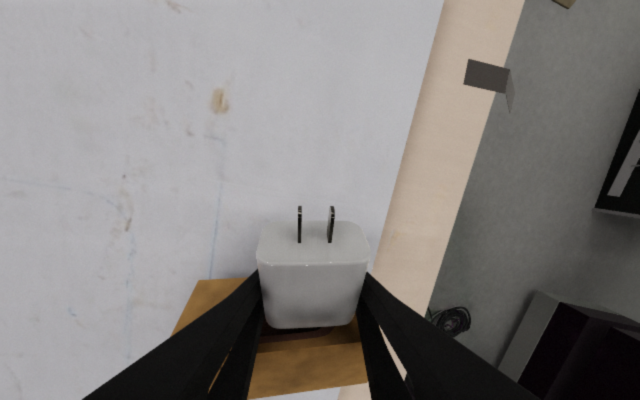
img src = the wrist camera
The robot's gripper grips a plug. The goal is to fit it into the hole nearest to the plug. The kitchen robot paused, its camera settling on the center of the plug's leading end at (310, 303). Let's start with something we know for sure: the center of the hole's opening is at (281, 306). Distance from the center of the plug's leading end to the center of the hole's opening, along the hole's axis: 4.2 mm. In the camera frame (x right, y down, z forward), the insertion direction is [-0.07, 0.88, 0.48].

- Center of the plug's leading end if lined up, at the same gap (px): (281, 301)
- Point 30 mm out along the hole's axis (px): (280, 269)

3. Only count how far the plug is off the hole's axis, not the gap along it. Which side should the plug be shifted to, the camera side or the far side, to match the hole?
The far side, 1.6 mm.

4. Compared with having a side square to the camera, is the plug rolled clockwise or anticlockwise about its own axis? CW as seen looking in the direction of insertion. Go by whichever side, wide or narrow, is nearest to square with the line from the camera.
Anticlockwise
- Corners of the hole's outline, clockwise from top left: (242, 286), (321, 281), (328, 330), (228, 339)

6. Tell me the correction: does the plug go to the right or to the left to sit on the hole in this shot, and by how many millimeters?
To the left, 16.1 millimeters
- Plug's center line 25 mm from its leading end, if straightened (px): (312, 272)
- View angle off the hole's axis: 33°
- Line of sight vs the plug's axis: 31°

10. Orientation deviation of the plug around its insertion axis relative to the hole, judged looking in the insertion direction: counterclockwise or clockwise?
clockwise

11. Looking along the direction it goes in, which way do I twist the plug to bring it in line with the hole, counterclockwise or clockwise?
Twist it 2° counterclockwise.

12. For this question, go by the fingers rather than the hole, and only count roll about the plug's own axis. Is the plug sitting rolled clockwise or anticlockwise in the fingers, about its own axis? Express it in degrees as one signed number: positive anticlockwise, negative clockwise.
3
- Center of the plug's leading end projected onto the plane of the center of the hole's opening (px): (309, 307)

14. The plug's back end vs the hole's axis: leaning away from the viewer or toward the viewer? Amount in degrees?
2° toward
